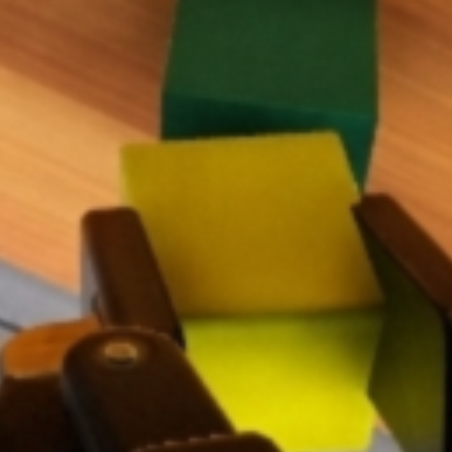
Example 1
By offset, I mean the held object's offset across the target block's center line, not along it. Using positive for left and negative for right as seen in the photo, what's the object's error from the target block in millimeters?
+4.8 mm
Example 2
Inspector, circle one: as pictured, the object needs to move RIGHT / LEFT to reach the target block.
Right
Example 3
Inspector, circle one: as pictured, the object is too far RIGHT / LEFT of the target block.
Left
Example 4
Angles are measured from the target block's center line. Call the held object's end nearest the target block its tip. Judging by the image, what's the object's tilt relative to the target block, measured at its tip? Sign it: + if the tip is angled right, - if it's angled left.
-15°
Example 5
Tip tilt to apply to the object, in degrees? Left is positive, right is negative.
-15°
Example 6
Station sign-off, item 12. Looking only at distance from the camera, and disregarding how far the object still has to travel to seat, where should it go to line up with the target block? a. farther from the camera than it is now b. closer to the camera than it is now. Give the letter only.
b
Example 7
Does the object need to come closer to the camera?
Yes.
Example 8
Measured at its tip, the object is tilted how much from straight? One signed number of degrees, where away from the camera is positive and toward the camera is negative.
+4°
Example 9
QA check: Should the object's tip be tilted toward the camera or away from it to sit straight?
The tip should be tilted 4° toward the camera.
